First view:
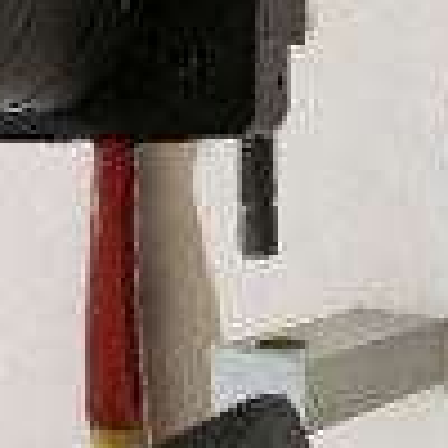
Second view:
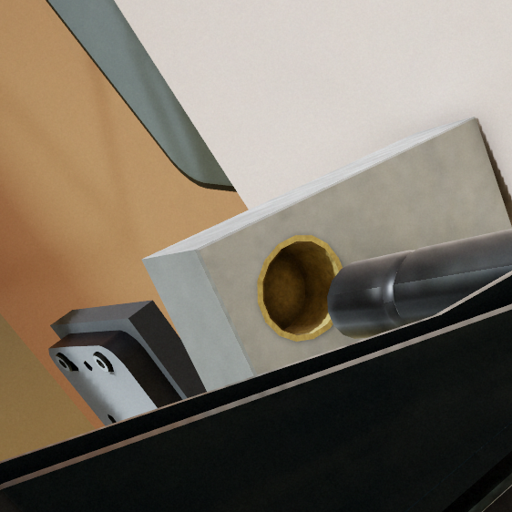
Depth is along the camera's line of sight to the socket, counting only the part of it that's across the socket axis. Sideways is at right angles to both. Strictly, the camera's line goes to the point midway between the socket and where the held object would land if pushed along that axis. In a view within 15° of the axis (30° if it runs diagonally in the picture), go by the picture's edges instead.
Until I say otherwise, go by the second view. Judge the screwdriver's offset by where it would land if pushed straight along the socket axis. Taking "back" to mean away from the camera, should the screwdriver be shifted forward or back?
back
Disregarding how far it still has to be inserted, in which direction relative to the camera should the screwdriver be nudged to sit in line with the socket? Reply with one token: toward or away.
away
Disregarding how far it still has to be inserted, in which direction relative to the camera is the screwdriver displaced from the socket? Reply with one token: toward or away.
toward
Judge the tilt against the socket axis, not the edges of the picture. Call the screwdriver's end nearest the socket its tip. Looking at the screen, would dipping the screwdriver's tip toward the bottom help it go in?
No
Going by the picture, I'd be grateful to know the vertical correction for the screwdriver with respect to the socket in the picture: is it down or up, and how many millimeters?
Up, 2.5 mm
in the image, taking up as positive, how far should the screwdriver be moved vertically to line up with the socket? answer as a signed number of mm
+2.5 mm
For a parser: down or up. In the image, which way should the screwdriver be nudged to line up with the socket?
up
